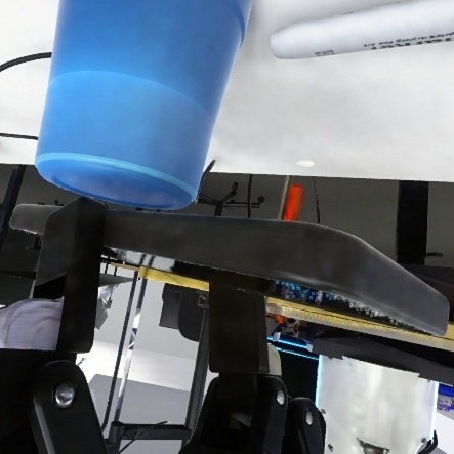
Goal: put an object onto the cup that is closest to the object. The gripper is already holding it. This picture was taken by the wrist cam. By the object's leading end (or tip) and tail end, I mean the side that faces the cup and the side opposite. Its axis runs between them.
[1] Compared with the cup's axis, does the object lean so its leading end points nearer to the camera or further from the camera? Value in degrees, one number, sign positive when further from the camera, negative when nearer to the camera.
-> 1

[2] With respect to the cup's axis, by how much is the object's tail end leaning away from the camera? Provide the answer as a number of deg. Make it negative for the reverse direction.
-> -1

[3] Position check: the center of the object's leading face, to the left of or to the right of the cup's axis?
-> Right

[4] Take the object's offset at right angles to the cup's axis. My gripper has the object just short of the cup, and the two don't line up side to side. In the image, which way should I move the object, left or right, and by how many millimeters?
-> Left, 25.9 mm

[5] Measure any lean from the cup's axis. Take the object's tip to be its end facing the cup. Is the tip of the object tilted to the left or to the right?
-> The tip is tilted to the right.

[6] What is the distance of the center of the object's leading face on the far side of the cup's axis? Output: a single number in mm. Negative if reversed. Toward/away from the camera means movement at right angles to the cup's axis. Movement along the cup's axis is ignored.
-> -13.5

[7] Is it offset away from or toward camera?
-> Toward
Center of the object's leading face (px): (183, 239)
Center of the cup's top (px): (115, 192)
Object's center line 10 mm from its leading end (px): (175, 269)
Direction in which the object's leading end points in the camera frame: [0.26, -0.94, 0.23]
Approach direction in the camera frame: [0.18, -0.96, 0.20]
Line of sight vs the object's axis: 83°
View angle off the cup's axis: 80°
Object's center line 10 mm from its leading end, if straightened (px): (177, 270)
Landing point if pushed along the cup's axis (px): (190, 200)
